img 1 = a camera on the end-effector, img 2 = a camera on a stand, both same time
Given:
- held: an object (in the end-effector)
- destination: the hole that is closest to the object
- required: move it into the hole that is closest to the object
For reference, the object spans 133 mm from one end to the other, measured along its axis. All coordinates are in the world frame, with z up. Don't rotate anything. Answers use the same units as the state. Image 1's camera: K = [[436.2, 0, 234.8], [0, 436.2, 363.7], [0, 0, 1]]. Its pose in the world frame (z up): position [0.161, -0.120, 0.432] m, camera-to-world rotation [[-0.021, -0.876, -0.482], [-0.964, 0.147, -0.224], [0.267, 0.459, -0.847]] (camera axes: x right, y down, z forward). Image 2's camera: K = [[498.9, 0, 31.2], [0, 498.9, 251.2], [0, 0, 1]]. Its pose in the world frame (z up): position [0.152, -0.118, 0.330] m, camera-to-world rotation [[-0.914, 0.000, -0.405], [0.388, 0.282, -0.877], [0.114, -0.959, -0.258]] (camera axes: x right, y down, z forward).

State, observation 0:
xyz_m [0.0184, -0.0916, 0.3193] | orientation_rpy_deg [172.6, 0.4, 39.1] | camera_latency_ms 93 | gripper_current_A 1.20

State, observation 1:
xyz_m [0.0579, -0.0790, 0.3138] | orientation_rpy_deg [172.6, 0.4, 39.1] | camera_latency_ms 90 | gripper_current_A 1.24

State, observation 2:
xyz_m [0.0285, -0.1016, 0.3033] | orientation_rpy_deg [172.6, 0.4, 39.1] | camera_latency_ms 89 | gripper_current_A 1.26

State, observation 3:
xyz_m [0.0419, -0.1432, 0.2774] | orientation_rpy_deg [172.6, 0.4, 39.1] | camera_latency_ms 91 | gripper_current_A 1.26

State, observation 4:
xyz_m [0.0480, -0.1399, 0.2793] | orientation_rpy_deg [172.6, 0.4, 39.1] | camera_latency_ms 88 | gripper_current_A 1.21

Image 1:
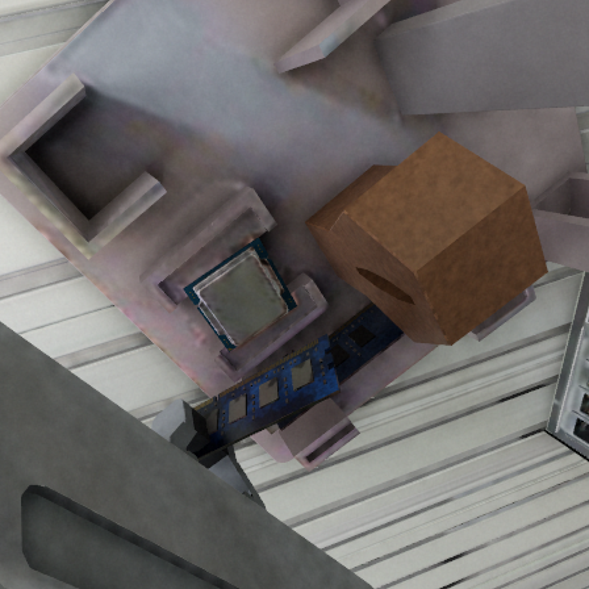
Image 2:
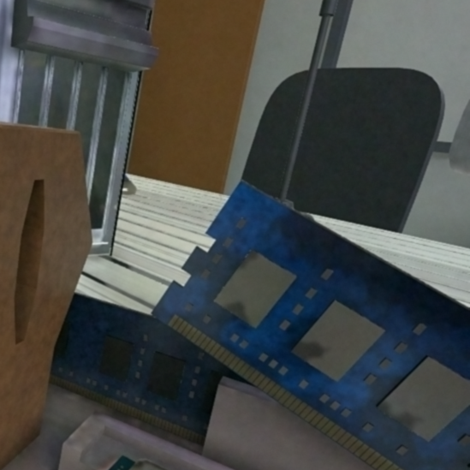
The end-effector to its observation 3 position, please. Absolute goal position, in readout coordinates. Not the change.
[0.0419, -0.1432, 0.2774]

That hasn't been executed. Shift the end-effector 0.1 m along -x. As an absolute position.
[-0.0520, -0.1399, 0.2793]
